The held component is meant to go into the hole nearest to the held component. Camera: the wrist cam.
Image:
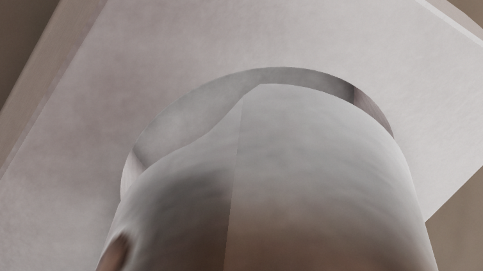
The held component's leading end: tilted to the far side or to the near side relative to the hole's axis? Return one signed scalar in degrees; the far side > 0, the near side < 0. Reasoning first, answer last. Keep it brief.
Leading end at (269, 203)
10 mm back along its center line: (268, 235)
If it were straight, that would be at (279, 235)
The difference has a component of 1.8 px to the near side
At about 3.22 px/mm, that's 1.8 / 3.22 = 0.6 mm
Its back end leans asin(0.6 / 10) = 3° that way, so its leading end points to the far side
Answer: 3
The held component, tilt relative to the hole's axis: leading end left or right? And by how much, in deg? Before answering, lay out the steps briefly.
Leading end at (269, 203)
10 mm back along its center line: (268, 235)
If it were straight, that would be at (279, 235)
The difference has a component of 10.0 px left
At about 4.69 px/mm, that's 10.0 / 4.69 = 2.1 mm
Its back end leans asin(2.1 / 10) = 12° that way, so its leading end points right
Answer: 12° right
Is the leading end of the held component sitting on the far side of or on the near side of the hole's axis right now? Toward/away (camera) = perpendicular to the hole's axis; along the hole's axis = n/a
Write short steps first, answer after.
Leading end at (269, 203), hole at (263, 187)
Gap along the axis ≈ 9.1 mm
Pushed straight in, it lands at (262, 176)
Its miss has a component of 10.4 px to the near side
Scale that way ≈ 3.04 px/mm
Offset = 10.4 / 3.04 = 3.4 mm
Answer: near side
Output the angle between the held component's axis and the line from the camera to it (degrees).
43
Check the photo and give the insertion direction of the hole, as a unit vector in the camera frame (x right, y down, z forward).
[-0.18, -0.53, 0.83]
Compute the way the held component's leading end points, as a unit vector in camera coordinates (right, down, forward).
[0.04, -0.52, 0.85]
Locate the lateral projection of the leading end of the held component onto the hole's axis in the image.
(270, 213)
